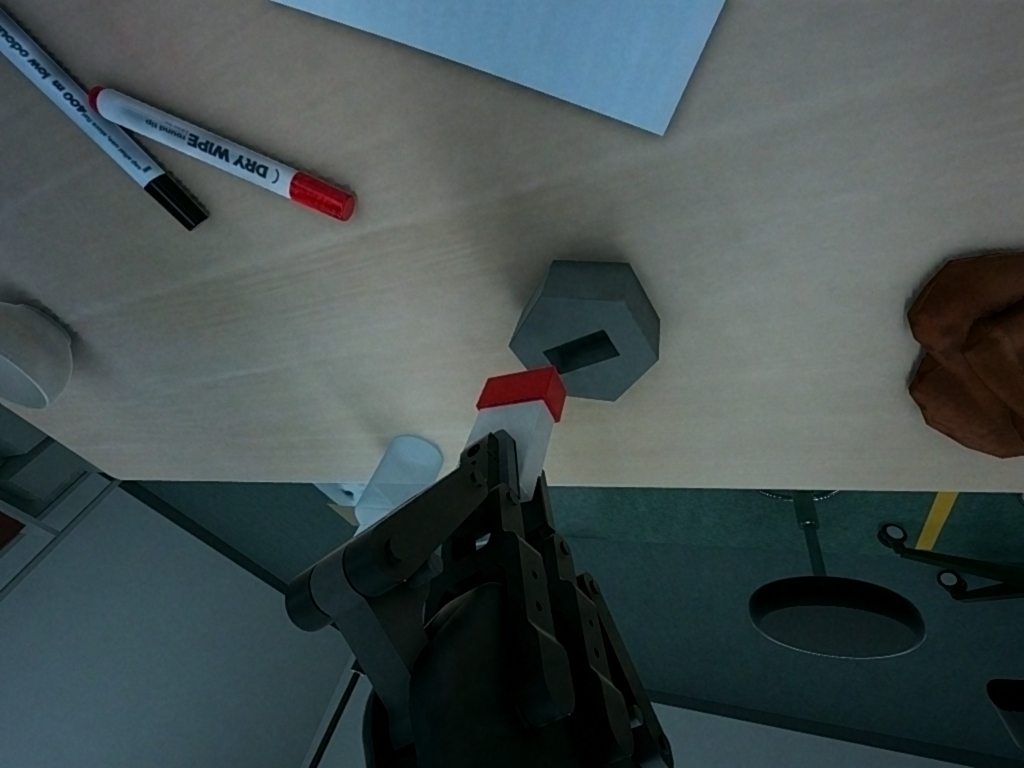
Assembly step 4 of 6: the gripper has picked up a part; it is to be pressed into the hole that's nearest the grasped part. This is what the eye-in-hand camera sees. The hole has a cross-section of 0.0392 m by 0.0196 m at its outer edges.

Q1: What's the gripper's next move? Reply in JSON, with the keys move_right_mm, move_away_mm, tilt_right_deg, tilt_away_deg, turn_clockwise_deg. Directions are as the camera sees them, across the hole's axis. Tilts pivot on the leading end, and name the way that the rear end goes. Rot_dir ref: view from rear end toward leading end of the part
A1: {"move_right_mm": 23.0, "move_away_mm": 0.9, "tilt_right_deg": 0, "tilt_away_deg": 1, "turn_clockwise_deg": -9}
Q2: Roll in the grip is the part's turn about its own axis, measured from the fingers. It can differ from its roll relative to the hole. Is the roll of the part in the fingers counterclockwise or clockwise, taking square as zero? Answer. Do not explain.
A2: clockwise
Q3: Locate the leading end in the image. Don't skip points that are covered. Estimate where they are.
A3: (526, 384)
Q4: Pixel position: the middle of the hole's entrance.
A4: (580, 353)
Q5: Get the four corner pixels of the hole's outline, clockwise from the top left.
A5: (542, 351), (603, 328), (620, 355), (559, 375)
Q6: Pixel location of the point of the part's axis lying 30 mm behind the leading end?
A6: (512, 428)
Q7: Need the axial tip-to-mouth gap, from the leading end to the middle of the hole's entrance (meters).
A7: 0.0347 m
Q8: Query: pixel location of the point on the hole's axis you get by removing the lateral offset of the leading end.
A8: (570, 397)
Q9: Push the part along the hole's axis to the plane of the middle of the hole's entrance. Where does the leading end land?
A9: (540, 341)
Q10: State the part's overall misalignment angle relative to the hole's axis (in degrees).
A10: 1 degree
